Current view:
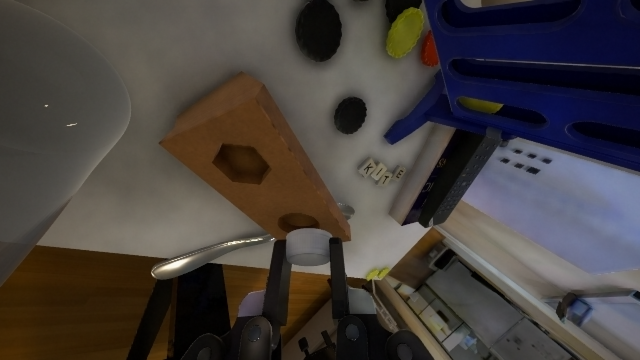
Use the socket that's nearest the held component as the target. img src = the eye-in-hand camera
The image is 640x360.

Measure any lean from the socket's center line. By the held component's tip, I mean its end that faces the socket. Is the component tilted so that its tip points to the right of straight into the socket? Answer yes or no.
no

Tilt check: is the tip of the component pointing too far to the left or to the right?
left

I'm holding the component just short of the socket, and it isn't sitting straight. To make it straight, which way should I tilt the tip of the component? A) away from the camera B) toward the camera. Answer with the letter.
A

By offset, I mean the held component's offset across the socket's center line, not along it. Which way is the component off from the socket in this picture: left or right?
right

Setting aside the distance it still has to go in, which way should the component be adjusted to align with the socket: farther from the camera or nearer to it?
Farther

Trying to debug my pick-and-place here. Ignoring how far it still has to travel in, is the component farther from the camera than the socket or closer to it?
Closer

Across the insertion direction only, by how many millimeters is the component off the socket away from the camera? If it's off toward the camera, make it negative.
-12.9 mm
